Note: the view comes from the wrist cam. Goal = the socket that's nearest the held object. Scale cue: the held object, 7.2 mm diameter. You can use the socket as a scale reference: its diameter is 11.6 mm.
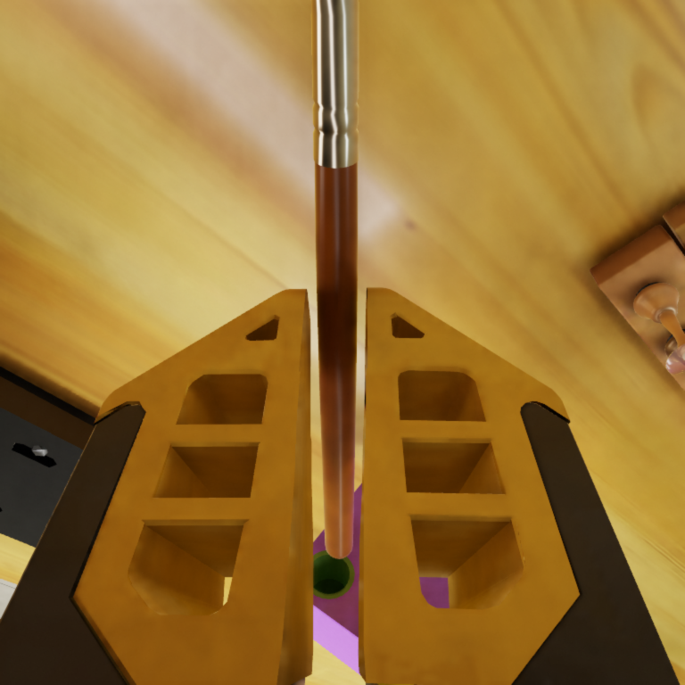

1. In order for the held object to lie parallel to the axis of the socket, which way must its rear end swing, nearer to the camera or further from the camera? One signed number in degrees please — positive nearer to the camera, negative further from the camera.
-1

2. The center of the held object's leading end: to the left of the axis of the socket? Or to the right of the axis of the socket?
Right

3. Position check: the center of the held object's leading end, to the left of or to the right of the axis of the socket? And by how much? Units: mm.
Right, 2.7 mm

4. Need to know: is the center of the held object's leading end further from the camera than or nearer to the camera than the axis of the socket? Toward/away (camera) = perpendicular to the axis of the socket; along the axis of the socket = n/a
Nearer

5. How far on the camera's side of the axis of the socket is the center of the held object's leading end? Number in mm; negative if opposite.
+1.6

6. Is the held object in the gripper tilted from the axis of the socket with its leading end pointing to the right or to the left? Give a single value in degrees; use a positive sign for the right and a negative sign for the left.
+1

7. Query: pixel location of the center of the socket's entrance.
[329, 573]

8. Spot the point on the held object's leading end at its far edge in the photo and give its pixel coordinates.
[339, 537]

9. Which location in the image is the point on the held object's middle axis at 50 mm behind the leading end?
[338, 425]

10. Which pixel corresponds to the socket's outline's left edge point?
[308, 573]

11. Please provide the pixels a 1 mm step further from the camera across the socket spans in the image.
3.4

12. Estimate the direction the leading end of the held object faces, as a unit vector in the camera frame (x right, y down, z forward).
[0.00, 0.75, 0.67]

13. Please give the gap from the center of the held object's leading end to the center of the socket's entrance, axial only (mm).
16.1 mm

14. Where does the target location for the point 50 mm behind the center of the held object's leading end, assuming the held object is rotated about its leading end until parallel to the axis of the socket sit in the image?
[342, 422]

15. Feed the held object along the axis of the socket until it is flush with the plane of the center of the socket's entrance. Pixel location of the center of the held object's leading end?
[338, 579]

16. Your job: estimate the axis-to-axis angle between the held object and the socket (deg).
1°
